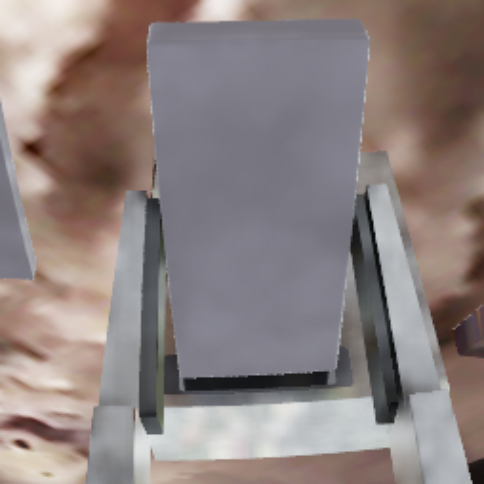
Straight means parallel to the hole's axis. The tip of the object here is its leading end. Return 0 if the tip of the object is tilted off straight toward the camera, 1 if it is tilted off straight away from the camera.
0

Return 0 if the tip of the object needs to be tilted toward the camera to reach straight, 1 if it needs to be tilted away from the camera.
1
